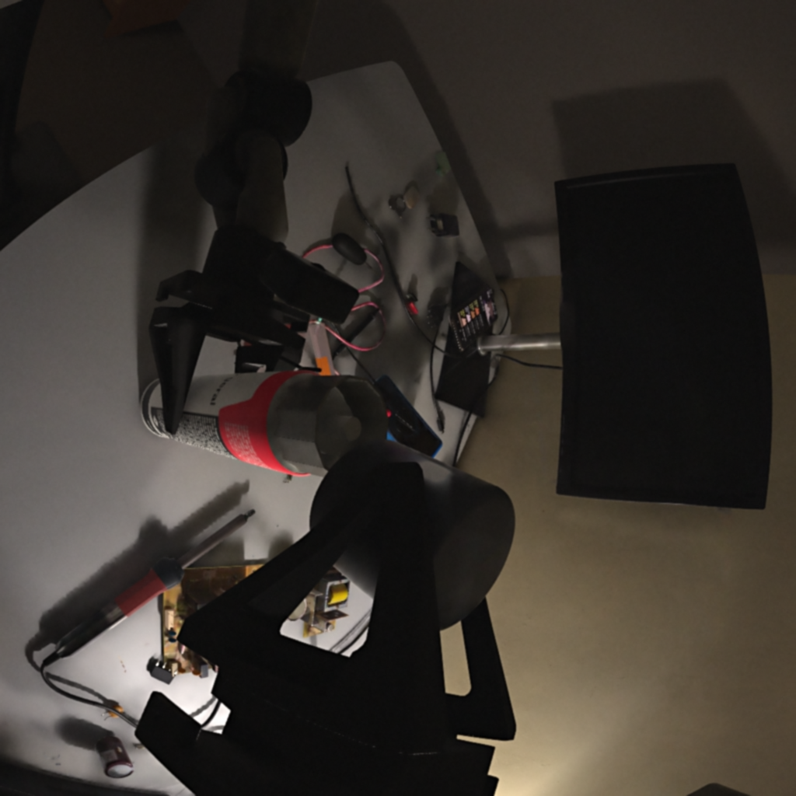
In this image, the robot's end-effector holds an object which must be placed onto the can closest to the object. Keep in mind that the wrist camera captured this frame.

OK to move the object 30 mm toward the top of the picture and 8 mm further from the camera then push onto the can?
Not yet. Swing the object's rear end 13° toward the top of the picture and 7° further from the camera, pivoting on its leading end. Then make that move, and guide it straight on.
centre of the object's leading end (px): (369, 505)
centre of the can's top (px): (355, 428)
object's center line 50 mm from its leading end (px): (470, 566)
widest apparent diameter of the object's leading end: 137 px
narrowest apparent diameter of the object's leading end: 95 px
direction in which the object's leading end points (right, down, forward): [-0.67, -0.21, 0.72]
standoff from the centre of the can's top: 22 mm
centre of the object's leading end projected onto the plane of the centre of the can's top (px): (330, 495)
